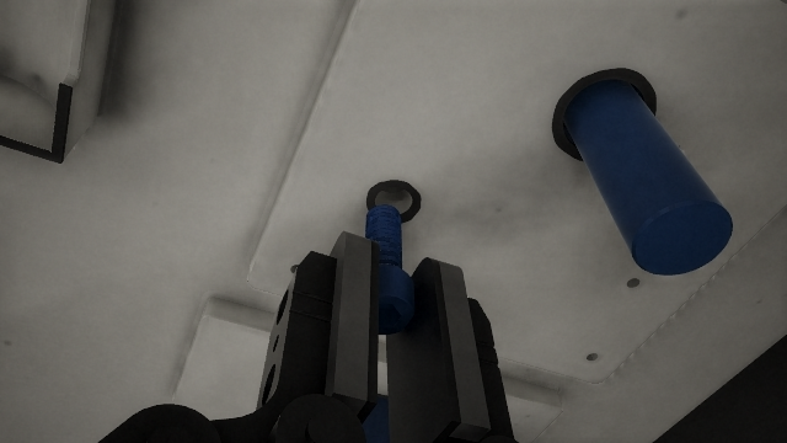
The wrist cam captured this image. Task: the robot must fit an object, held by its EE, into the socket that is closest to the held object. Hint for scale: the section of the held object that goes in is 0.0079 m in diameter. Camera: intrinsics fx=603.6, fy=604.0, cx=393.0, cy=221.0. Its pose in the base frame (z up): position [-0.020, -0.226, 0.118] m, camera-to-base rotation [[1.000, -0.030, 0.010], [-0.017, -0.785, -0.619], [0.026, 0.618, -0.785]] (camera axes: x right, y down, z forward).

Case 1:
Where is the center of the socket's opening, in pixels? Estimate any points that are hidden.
(393, 202)

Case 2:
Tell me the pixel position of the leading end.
(383, 217)

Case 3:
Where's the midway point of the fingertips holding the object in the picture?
(383, 305)

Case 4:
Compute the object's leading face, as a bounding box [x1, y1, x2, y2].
[365, 204, 401, 230]

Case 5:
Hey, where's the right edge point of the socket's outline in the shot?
(412, 201)

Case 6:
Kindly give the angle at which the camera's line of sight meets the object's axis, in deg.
42

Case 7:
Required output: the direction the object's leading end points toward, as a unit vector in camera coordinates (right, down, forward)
[-0.01, -0.68, 0.74]

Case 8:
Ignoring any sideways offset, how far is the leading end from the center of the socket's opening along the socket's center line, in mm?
5.8 mm

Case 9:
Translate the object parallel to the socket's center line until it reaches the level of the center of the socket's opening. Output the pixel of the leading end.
(383, 202)

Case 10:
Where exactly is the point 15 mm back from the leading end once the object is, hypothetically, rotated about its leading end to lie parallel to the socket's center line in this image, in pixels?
(384, 262)

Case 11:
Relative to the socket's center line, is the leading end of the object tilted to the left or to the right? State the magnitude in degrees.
1° right

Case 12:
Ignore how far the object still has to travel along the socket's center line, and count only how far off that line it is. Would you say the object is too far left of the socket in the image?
Yes

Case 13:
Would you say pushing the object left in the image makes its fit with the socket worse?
Yes

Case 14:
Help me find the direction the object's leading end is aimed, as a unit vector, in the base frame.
[0.02, 0.08, -1.00]

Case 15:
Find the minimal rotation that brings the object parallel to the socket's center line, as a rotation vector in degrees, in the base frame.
[-4, 1, 0]

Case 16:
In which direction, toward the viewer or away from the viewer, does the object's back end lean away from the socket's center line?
Away

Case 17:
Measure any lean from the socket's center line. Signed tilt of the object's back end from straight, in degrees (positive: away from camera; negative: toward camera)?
+4°

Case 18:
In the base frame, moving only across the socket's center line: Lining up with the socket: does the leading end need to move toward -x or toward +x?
+x
